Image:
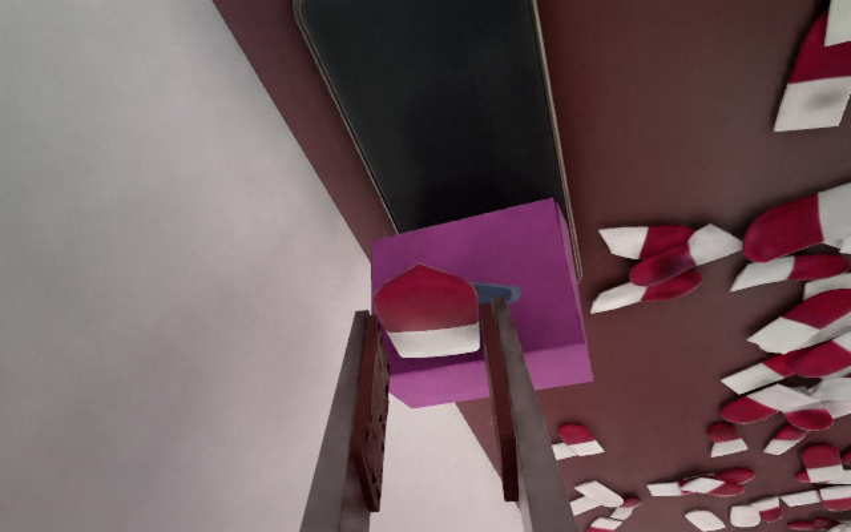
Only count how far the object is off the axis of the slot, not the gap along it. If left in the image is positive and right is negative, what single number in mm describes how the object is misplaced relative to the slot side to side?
+7.8 mm

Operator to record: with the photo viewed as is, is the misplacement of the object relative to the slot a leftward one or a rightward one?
Leftward

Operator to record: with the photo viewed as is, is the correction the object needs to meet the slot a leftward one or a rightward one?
Rightward

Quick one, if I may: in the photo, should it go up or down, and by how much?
Up, 18.4 mm

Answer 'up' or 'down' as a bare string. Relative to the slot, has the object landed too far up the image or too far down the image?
down

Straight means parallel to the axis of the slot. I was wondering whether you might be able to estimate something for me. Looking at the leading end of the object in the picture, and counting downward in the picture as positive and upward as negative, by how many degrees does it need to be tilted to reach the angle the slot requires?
+3°

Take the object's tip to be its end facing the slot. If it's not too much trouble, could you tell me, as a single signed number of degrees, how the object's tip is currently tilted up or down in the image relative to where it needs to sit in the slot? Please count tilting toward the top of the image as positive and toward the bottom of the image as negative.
+3°

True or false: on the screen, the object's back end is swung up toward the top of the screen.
False

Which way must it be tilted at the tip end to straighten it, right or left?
right

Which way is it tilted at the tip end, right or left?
left
